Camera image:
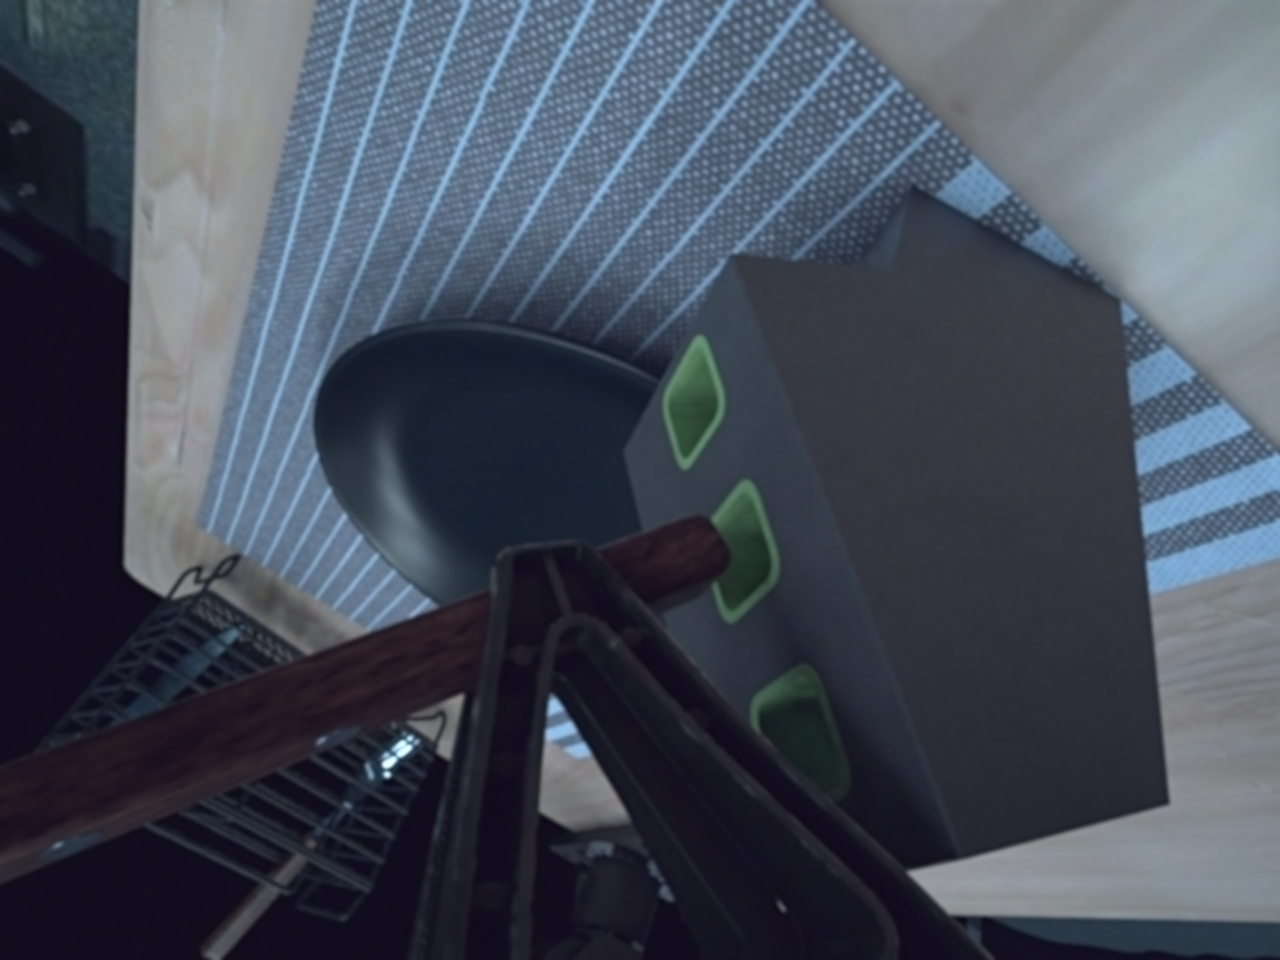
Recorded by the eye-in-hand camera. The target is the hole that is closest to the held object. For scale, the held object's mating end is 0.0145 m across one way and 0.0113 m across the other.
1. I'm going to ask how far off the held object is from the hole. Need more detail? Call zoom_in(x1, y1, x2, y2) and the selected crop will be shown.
zoom_in(540, 390, 840, 690)
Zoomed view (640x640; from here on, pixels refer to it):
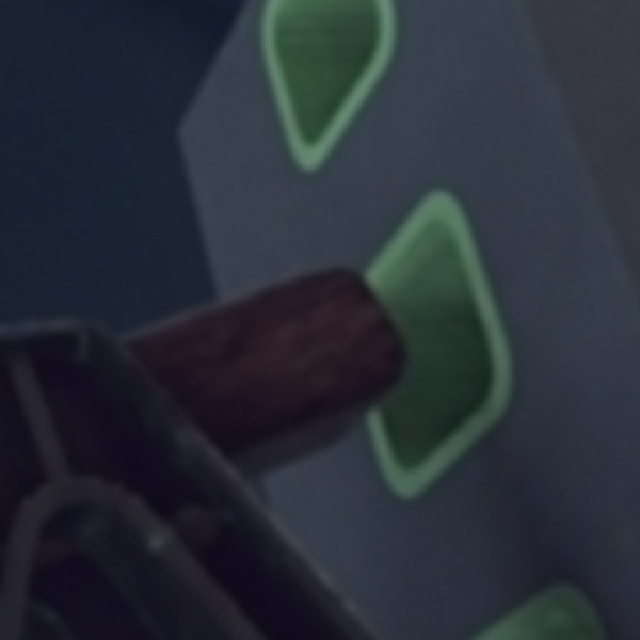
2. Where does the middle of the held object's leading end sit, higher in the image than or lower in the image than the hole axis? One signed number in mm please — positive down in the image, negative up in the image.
-0.4
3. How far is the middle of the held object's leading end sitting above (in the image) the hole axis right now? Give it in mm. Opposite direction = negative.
0.4
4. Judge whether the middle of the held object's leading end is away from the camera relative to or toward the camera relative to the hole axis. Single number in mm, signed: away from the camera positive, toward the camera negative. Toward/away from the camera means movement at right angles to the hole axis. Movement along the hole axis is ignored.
-6.8
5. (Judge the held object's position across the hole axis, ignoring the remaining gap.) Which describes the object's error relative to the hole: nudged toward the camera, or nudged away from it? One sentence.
It's nudged toward the camera.
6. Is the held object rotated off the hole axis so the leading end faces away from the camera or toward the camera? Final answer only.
Away
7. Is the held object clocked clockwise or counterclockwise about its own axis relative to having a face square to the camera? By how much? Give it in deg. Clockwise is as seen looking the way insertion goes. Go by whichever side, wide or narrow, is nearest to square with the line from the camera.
Counterclockwise, 16°
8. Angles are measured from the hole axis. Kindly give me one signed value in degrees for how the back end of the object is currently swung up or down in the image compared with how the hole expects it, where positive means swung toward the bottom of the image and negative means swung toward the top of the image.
+15°
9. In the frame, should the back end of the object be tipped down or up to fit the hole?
up
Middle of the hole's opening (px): (420, 347)
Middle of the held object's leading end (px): (357, 346)
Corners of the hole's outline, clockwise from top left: (443, 200), (505, 386), (399, 487), (350, 315)
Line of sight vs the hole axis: 61°
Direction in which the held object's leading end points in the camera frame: [0.82, -0.25, 0.52]
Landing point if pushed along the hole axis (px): (461, 340)
